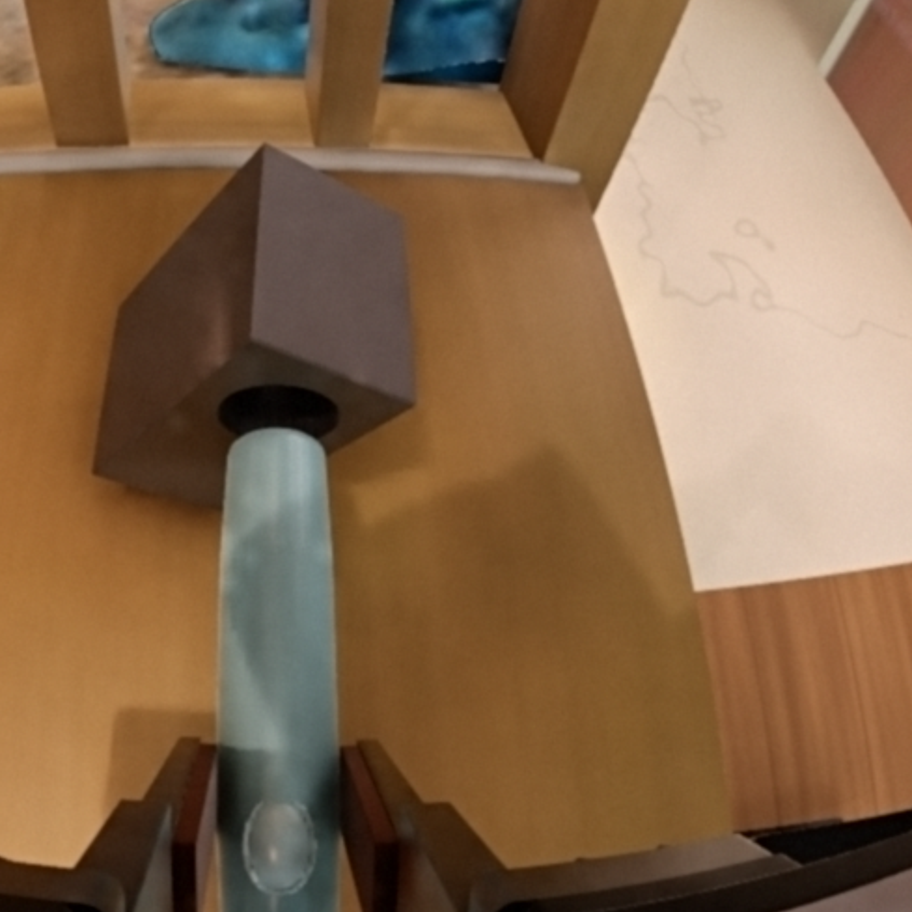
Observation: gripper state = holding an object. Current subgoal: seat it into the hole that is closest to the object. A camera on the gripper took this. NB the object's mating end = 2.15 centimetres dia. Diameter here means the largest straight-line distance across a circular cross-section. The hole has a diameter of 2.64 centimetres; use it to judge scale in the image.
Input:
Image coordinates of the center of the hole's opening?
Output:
(278, 416)
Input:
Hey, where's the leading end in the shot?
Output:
(276, 445)
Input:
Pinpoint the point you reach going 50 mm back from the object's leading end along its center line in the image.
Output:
(276, 689)
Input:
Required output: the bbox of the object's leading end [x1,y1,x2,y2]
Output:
[231, 423, 321, 464]
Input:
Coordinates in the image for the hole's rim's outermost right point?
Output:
(340, 418)
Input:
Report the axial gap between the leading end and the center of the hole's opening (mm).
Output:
8 mm
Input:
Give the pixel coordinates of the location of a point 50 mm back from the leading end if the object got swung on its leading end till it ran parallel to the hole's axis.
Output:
(269, 689)
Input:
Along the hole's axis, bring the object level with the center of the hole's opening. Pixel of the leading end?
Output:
(277, 409)
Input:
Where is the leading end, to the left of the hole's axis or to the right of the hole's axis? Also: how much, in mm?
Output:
0 mm
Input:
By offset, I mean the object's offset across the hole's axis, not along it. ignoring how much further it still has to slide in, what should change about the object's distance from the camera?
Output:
make it farther
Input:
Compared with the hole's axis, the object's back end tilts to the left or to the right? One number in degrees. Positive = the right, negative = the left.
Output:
1.6
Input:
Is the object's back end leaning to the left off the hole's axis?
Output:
No
